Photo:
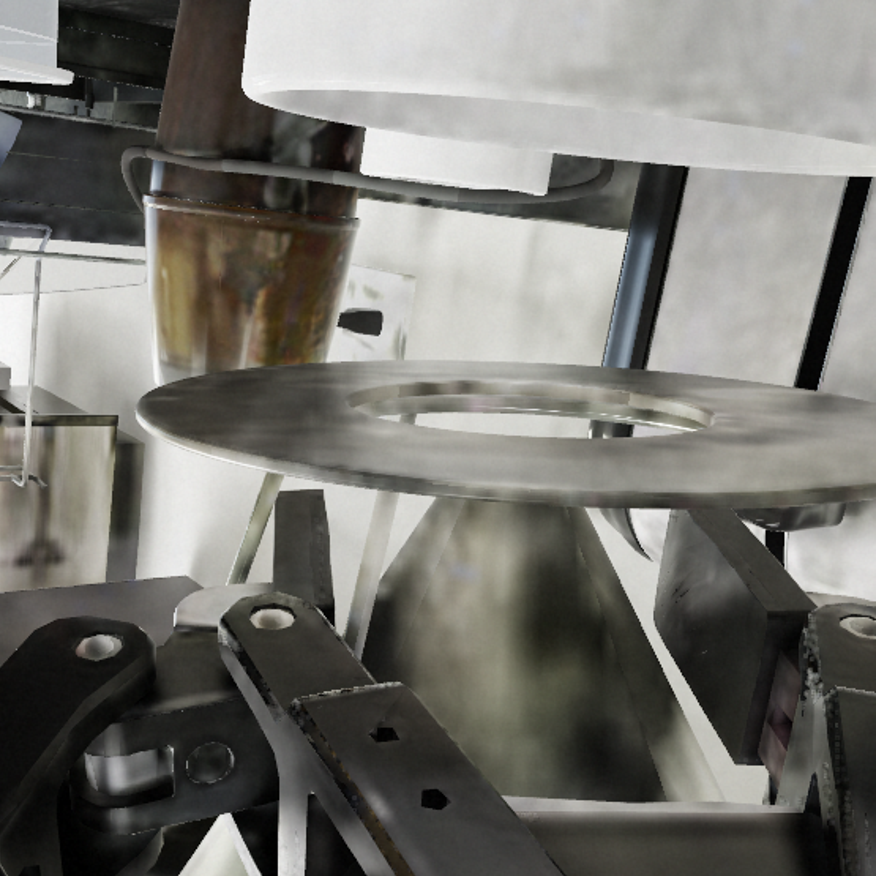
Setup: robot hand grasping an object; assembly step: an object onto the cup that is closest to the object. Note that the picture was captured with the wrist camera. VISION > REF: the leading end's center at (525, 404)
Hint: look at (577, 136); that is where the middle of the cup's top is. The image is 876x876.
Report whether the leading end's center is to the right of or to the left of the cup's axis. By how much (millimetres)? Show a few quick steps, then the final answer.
Leading end at (525, 404), cup at (577, 136)
Gap along the axis ≈ 32.6 mm
Pushed straight on, it lands at (573, 140)
Its miss has a component of 2.8 px to the left
Scale that way ≈ 8.62 px/mm
Offset = 2.8 / 8.62 = 0.3 mm
Answer: left, 0.3 mm
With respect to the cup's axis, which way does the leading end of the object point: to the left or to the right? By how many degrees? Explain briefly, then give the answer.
Leading end at (525, 404)
50 mm back along its center line: (498, 757)
If it were straight, that would be at (462, 750)
The difference has a component of 36.9 px to the right
At about 7.23 px/mm, that's 36.9 / 7.23 = 5.1 mm
Its back end leans asin(5.1 / 50) = 6° that way, so its leading end points to the left
Answer: left, 6°
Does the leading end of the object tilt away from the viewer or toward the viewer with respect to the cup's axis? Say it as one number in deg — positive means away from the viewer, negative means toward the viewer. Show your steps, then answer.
If it were straight, the object would be seen about 99° from end-on
It's seen about 98° from end-on
Its back end leans 99 - 98 = 1° toward the viewer, so its leading end points away from the viewer
Answer: +1
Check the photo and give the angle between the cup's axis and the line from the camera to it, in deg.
86°
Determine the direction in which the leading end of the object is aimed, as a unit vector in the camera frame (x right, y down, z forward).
[0.02, -0.97, -0.26]
